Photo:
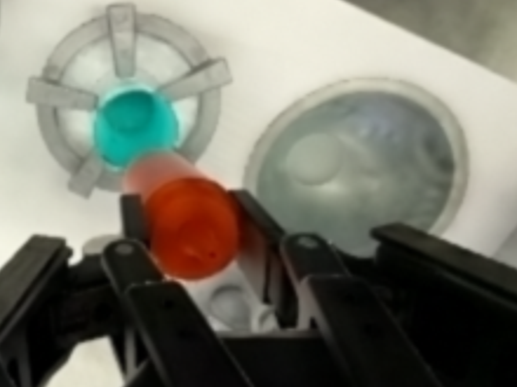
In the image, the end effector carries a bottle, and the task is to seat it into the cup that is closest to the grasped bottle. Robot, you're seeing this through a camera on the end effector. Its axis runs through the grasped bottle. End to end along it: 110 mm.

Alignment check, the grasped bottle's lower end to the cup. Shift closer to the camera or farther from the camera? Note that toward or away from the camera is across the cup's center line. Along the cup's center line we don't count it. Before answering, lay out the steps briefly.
Leading end at (157, 181), cup at (135, 131)
Gap along the axis ≈ 33.2 mm
Pushed straight in, it lands at (150, 160)
Its miss has a component of 32.4 px farther from the camera
Scale that way ≈ 1.67 px/mm
Offset = 32.4 / 1.67 = 19.4 mm
Answer: Closer
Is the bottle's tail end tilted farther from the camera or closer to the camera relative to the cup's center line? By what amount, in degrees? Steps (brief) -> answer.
Leading end at (157, 181)
50 mm back along its center line: (170, 211)
If it were straight, that would be at (173, 226)
The difference has a component of 14.2 px closer to the camera
At about 2.25 px/mm, that's 14.2 / 2.25 = 6.3 mm
Its tail end leans asin(6.3 / 50) = 7° that way, so its leading end points farther from the camera
Answer: Closer, 7 degrees
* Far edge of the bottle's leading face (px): (168, 212)
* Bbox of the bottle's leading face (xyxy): [123, 147, 192, 214]
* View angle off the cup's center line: 16 degrees
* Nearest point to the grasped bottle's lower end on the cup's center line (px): (141, 148)
